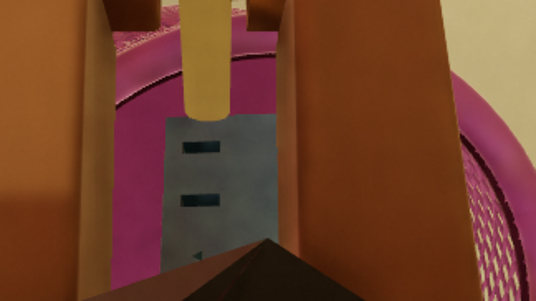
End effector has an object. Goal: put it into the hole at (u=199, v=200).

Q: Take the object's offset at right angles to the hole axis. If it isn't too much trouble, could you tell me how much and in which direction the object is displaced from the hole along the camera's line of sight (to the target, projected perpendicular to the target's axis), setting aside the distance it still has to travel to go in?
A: 12.6 mm toward the camera
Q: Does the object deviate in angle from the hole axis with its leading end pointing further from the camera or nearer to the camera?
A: further
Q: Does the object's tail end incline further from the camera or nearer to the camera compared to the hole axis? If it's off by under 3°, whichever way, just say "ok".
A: nearer
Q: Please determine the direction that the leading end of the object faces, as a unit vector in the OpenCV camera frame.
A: [0.00, 0.52, 0.86]
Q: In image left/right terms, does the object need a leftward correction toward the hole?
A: Yes
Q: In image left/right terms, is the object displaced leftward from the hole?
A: No
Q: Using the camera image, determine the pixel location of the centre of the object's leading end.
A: (207, 116)
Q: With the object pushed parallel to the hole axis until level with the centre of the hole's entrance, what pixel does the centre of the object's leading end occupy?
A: (240, 264)
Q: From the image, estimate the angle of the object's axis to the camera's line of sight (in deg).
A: 24
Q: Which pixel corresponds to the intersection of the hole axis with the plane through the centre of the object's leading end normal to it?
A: (158, 42)
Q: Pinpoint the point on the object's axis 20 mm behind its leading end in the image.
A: (206, 46)
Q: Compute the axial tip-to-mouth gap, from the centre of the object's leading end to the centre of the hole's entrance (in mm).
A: 53.1
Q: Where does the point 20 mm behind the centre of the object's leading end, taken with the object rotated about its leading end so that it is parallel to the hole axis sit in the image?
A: (190, 39)
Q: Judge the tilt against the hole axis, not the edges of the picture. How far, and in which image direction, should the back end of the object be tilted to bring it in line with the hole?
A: 5° to the left
